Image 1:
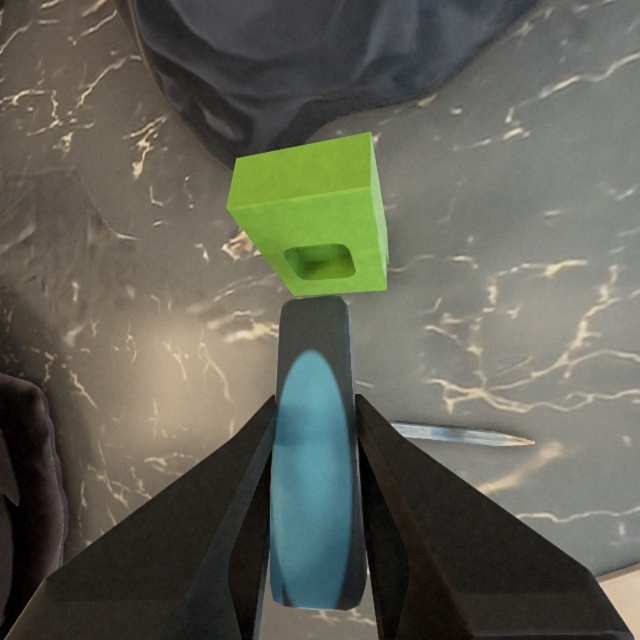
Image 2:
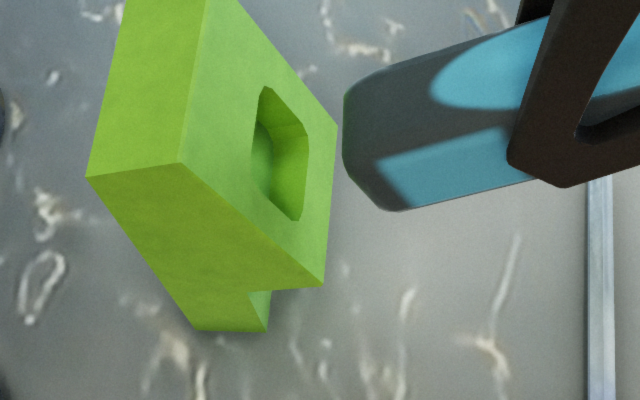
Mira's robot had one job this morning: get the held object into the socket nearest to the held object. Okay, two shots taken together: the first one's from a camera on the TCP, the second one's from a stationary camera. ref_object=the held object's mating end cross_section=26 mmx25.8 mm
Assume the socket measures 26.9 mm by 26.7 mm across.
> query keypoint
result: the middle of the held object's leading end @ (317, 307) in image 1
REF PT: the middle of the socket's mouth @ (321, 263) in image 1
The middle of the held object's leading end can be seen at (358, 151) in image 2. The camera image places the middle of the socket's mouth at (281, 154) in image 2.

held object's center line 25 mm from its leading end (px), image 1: (317, 367)
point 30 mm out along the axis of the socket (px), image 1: (316, 331)
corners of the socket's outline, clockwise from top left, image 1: (279, 249), (347, 241), (357, 276), (300, 281)
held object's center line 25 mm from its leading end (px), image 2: (461, 122)
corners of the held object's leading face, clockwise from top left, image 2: (338, 85), (379, 136), (379, 217), (335, 170)
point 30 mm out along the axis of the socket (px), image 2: (401, 136)
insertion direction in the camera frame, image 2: [-0.90, 0.11, 0.41]
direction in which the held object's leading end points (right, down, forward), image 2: [-0.87, 0.23, 0.43]
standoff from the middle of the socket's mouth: 18.9 mm
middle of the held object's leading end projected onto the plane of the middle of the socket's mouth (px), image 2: (285, 162)
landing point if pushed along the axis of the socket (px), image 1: (320, 266)
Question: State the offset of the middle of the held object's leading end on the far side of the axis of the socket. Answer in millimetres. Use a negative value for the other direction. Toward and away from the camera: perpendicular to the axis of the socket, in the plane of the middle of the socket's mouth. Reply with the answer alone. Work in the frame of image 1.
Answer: +2.4
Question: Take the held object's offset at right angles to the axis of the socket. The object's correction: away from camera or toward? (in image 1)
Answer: Toward the camera.
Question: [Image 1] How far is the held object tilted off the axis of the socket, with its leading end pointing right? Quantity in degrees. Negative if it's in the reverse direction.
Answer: -4
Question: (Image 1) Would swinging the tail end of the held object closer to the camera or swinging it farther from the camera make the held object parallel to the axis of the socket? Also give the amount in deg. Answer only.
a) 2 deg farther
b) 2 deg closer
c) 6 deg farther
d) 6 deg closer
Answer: c
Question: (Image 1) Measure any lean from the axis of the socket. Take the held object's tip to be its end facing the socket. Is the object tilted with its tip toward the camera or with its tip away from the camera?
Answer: It's tilted 6° with its tip away from the camera.
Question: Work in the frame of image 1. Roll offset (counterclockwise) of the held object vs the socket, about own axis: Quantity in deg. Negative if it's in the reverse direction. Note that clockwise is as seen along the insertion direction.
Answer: -4
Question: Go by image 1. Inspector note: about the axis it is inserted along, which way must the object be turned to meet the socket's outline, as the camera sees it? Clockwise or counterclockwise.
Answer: counterclockwise
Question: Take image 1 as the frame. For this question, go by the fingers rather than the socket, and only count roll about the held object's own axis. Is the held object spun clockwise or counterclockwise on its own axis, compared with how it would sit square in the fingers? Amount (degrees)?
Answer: 12 deg counterclockwise
